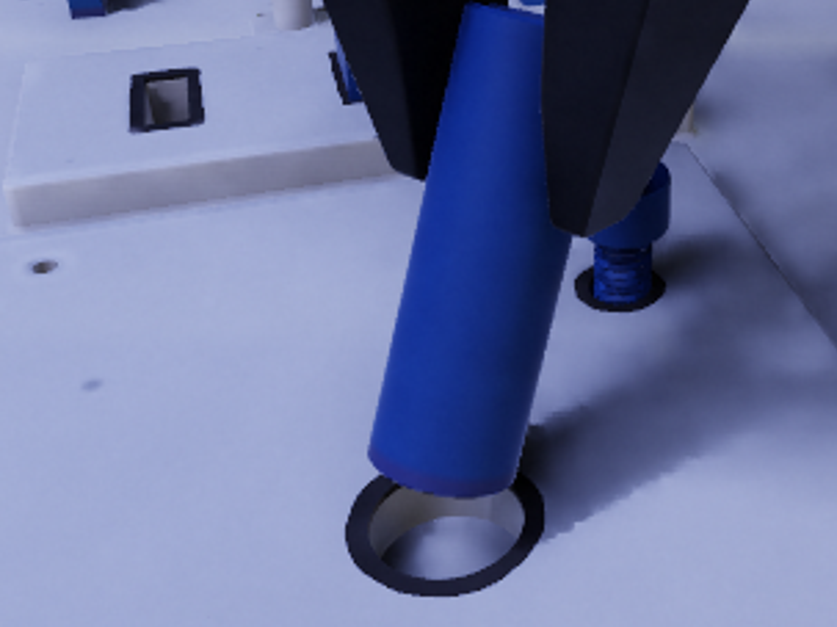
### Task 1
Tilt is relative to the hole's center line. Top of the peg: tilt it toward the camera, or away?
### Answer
Toward
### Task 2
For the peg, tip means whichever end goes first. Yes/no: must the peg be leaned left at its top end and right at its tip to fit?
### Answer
yes
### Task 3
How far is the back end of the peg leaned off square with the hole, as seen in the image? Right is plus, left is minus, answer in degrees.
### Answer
16°
